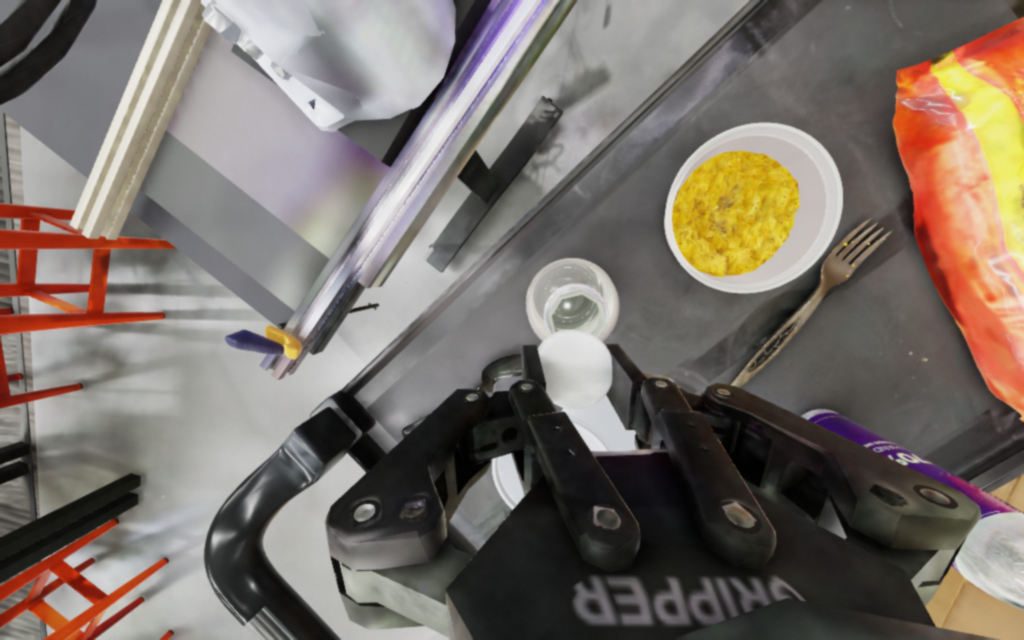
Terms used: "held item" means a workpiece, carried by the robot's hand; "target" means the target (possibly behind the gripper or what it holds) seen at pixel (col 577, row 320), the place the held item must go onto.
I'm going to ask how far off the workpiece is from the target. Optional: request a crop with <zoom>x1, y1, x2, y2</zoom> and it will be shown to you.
<zoom>470, 260, 680, 470</zoom>
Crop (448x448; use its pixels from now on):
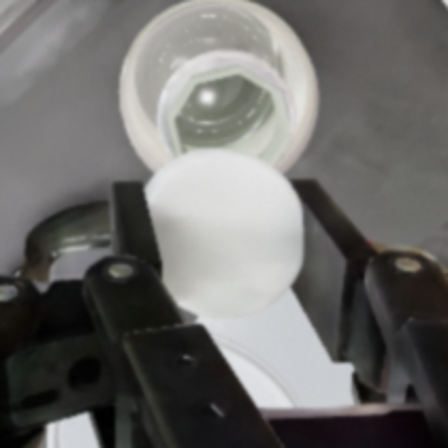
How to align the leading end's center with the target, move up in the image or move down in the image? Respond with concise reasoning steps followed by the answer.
Leading end at (212, 227), target at (229, 129)
Gap along the axis ≈ 15.2 mm
Pushed straight on, it lands at (209, 208)
Its miss has a component of 80.1 px down in the image
Scale that way ≈ 4.13 px/mm
Offset = 80.1 / 4.13 = 19.4 mm
Answer: up
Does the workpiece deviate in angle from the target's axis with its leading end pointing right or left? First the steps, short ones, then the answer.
Leading end at (212, 227)
10 mm back along its center line: (221, 231)
If it were straight, that would be at (215, 241)
The difference has a component of 5.6 px right
At about 4.91 px/mm, that's 5.6 / 4.91 = 1.1 mm
Its rear end leans asin(1.1 / 10) = 6° that way, so its leading end points left
Answer: left
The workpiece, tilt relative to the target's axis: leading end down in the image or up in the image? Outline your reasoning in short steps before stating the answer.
Leading end at (212, 227)
10 mm back along its center line: (221, 231)
If it were straight, that would be at (215, 241)
The difference has a component of 9.3 px up in the image
At about 4.68 px/mm, that's 9.3 / 4.68 = 2.0 mm
Its rear end leans asin(2.0 / 10) = 12° that way, so its leading end points down in the image
Answer: down
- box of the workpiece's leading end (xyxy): [134, 148, 291, 306]
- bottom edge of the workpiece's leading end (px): (213, 306)
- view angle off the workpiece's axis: 11 degrees
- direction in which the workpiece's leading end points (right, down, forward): [-0.01, 0.04, 1.00]
